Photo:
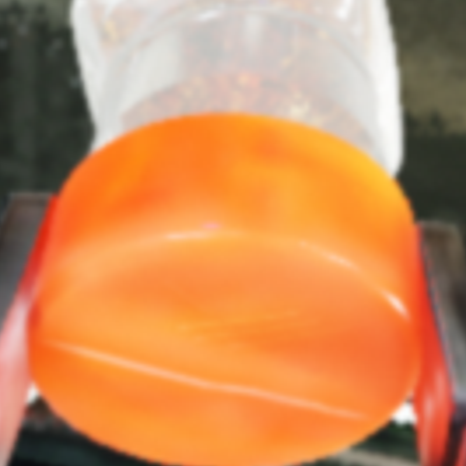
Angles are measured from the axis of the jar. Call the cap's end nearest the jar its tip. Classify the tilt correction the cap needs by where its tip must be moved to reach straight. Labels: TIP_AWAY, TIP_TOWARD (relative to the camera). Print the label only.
TIP_AWAY
